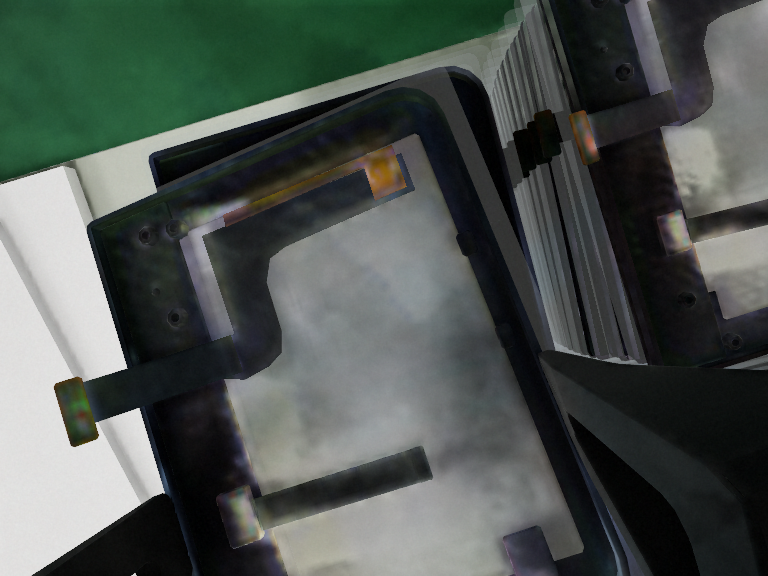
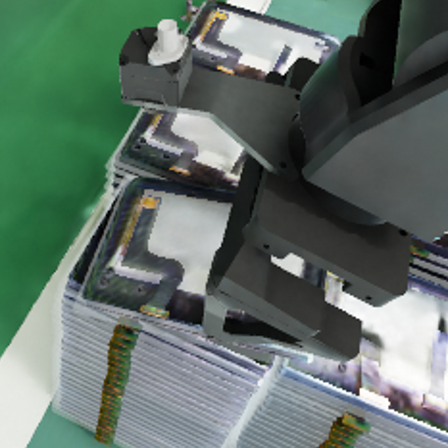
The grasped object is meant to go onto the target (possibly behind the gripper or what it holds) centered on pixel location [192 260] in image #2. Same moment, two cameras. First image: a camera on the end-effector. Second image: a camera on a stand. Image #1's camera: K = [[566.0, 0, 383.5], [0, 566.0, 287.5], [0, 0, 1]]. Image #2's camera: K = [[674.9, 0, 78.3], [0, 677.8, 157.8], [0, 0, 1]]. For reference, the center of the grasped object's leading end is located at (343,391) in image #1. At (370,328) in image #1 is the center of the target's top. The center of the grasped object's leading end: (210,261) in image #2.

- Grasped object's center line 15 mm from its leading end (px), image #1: (326,398)
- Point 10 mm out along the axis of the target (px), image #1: (366,333)
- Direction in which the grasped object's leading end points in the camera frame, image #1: [0.17, 0.09, 0.98]
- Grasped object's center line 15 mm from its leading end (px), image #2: (210,246)
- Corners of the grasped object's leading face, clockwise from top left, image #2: (127,175), (345,213), (320,376), (71,311)
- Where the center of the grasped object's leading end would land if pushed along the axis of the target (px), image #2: (205,279)
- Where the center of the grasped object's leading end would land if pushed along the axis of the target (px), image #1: (351,375)

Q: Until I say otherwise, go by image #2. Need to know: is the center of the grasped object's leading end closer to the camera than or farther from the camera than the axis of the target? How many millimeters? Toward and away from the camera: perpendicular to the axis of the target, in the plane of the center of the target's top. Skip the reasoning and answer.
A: 9.6 mm closer

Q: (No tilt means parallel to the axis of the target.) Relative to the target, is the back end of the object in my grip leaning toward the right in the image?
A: No

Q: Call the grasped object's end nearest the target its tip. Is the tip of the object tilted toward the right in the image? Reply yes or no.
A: yes

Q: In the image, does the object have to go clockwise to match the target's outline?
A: Yes.

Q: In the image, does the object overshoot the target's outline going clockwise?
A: No.

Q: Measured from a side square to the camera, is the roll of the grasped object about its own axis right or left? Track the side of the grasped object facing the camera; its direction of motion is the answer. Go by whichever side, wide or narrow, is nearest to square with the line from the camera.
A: Left

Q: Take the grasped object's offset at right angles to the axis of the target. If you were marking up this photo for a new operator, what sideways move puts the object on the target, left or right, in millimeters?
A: Left, 9.9 mm

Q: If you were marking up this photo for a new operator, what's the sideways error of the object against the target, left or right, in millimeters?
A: Right, 9.9 mm

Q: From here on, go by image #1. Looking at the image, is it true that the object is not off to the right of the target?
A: Yes

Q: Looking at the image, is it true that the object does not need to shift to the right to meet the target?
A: No
